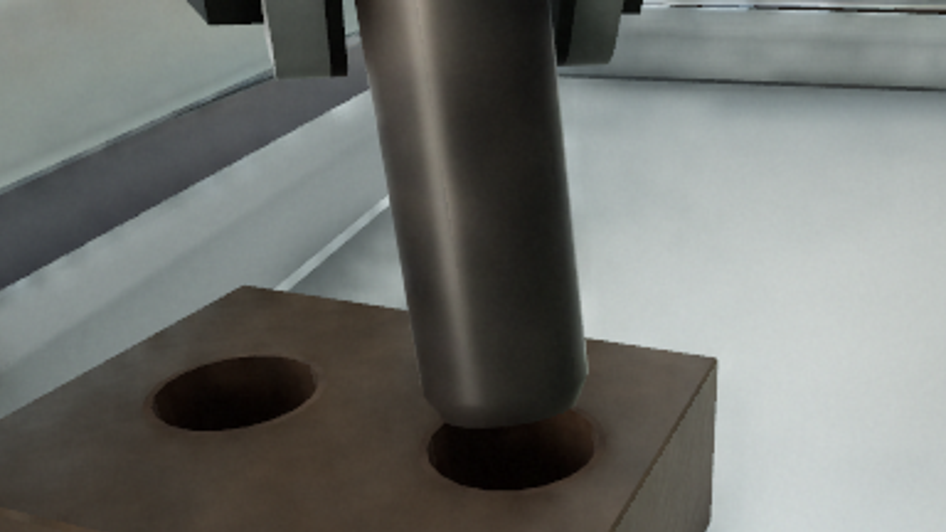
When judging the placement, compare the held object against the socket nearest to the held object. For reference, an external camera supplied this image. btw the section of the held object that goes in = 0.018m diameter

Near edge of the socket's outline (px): (517, 490)
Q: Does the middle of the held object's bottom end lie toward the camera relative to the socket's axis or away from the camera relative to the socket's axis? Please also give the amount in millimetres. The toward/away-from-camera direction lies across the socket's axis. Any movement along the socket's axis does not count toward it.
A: 0.0 mm
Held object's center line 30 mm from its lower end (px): (469, 119)
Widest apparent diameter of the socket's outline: 171 px
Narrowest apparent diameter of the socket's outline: 88 px
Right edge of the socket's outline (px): (598, 435)
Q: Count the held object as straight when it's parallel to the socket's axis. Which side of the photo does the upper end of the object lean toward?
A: The left.
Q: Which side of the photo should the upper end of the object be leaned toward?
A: The right.
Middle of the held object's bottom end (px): (509, 407)
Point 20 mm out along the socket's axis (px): (499, 274)
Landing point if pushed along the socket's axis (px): (512, 442)
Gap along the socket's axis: 4.6 mm
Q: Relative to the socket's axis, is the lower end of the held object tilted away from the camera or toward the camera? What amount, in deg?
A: Toward, 15°
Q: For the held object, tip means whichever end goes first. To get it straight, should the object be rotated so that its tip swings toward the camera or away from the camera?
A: Away from the camera
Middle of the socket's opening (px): (513, 442)
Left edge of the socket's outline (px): (426, 449)
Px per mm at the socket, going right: 9.0
